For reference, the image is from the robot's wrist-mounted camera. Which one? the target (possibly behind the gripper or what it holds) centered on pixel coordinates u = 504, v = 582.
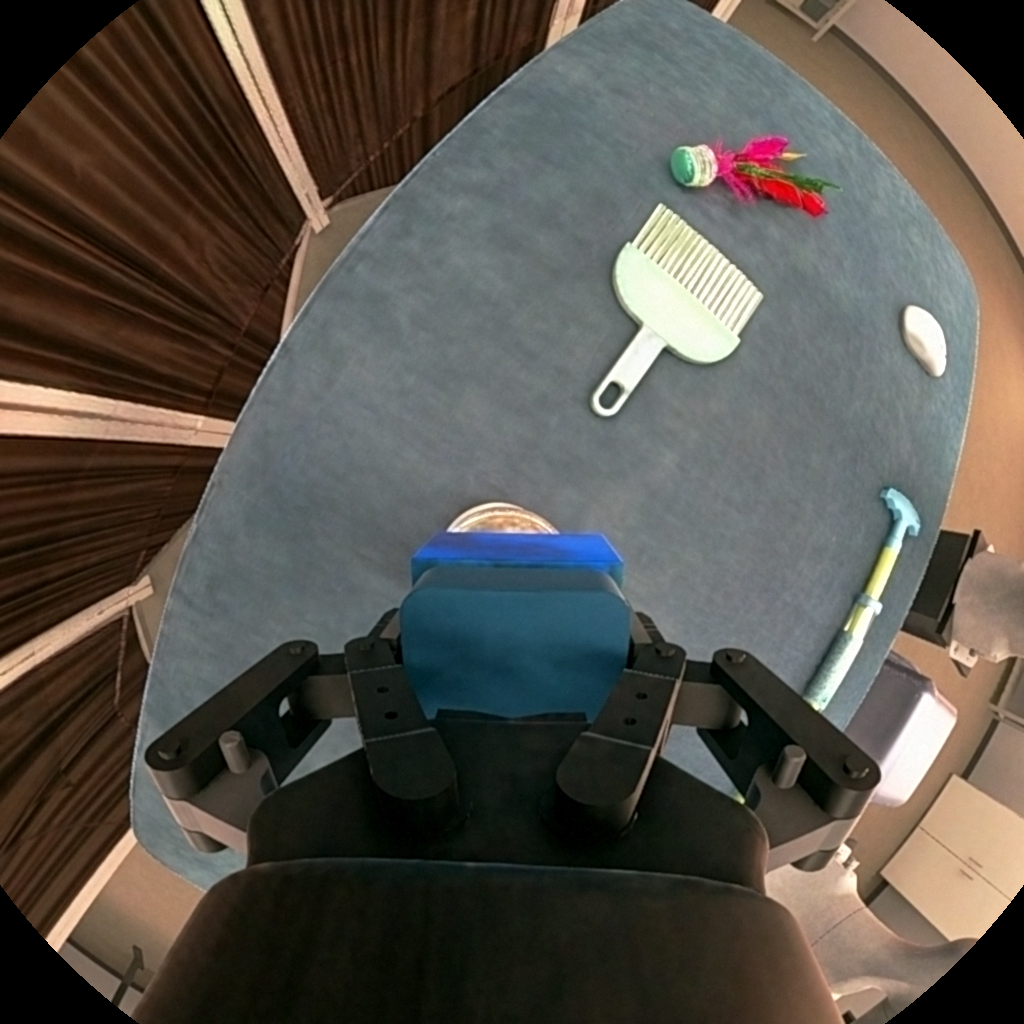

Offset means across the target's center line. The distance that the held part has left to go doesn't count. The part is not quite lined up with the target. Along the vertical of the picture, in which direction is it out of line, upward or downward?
Upward
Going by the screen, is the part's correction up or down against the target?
The correction is down on the screen.
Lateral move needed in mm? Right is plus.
1.3 mm
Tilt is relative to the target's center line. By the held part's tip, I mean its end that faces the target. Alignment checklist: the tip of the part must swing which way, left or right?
left
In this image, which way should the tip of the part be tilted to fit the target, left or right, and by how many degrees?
Left, 8 degrees
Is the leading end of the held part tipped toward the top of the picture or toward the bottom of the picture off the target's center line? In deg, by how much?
4° up
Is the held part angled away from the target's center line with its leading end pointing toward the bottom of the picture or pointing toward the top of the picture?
Up
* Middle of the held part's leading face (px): (518, 611)
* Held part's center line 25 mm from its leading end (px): (516, 640)
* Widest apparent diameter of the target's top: 146 px
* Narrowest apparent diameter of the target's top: 140 px
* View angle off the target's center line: 16°
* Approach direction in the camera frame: [-0.11, -0.10, 0.99]
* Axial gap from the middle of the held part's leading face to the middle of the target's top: 76.6 mm
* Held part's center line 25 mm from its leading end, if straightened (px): (527, 635)
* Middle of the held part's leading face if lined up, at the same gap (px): (521, 632)
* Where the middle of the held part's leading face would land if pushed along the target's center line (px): (501, 567)
